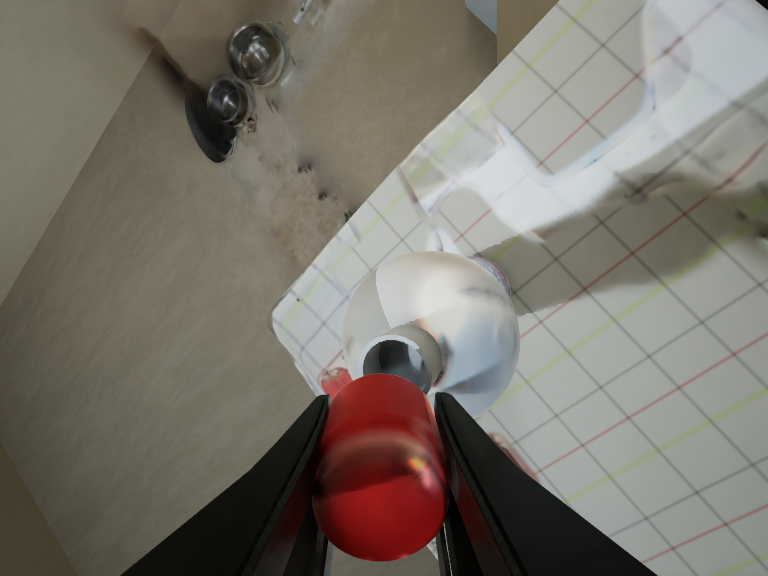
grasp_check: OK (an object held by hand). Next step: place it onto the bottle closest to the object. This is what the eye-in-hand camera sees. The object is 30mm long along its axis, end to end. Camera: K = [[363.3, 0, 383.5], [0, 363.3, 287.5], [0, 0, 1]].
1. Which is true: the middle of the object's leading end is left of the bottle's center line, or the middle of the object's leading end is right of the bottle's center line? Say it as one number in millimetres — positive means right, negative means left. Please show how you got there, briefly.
Leading end at [381, 422], bottle at [393, 372]
Gap along the axis ≈ 11.7 mm
Pushed straight on, it lands at [394, 404]
Its miss has a component of 1.0 px right
Scale that way ≈ 3.3 px/mm
Offset = 1.0 / 3.3 = 0.3 mm
Answer: +0.3
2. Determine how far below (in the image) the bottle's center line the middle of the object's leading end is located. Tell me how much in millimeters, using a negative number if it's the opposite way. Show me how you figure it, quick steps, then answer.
Leading end at [381, 422], bottle at [393, 372]
Gap along the axis ≈ 11.7 mm
Pushed straight on, it lands at [394, 404]
Its miss has a component of 32.2 px down in the image
Scale that way ≈ 3.34 px/mm
Offset = 32.2 / 3.34 = 9.6 mm
Answer: +9.6
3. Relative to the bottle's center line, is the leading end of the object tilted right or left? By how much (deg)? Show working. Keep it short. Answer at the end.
Leading end at [381, 422]
30 mm back along its center line: [381, 509]
If it were straight, that would be at [326, 492]
The difference has a component of 52.2 px right
At about 5.18 px/mm, that's 52.2 / 5.18 = 10.1 mm
Its rear end leans asin(10.1 / 30) = 20° that way, so its leading end points left
Answer: Left, 20°
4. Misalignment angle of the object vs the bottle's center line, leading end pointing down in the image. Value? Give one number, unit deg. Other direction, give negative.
-4
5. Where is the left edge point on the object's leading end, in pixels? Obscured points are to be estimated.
[327, 423]
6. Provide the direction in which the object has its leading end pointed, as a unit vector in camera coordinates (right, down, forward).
[-0.01, -0.16, 0.99]
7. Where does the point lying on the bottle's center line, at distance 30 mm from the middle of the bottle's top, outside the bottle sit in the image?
[350, 415]
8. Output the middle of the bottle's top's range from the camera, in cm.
10.8 cm
